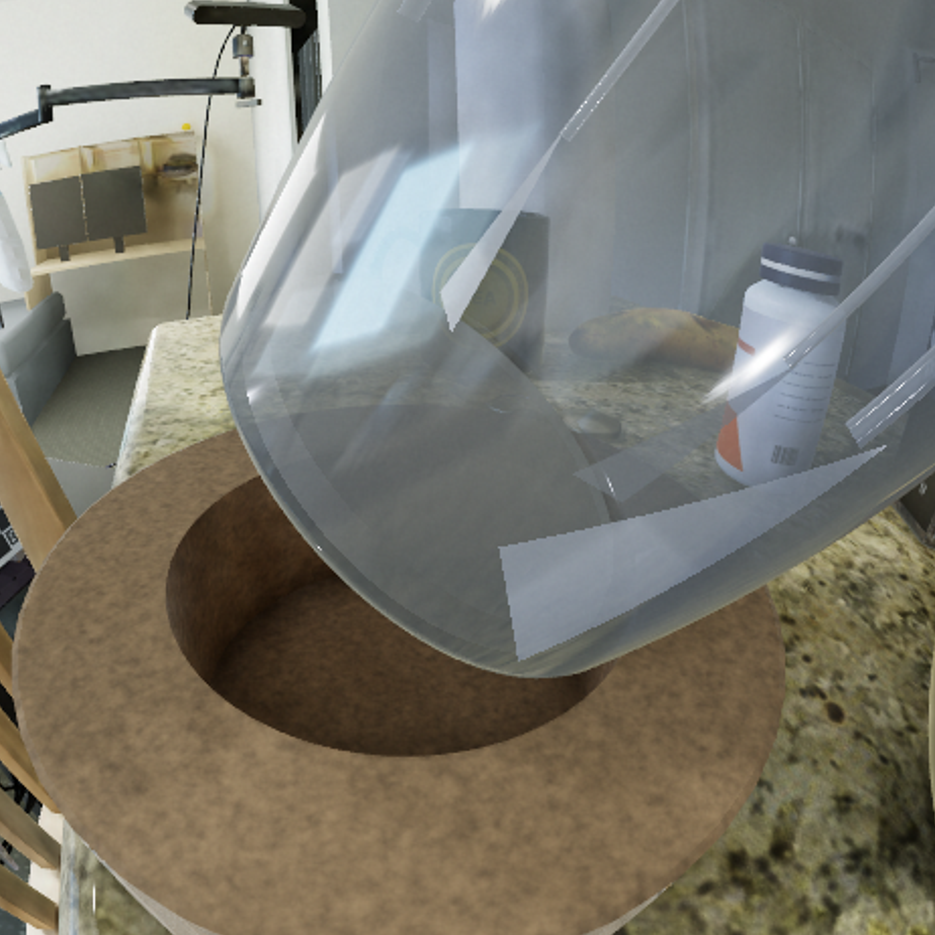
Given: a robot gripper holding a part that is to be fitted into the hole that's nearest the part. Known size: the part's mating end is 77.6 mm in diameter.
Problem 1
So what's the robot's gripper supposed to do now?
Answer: Swing the part's tail end 36° left and 13° away from the camera, pivoting on its lower end. Shift the part 7.5 mm left and 5.5 mm away from the camera. Then slide it straight in.
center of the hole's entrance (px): x=402, y=553
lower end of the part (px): x=456, y=435
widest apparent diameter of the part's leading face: 512 px
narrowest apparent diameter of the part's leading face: 277 px
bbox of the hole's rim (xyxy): [166, 446, 637, 754]
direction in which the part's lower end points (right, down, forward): [-0.50, 0.61, 0.61]
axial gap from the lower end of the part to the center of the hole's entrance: 25.1 mm
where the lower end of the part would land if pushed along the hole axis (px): x=446, y=575
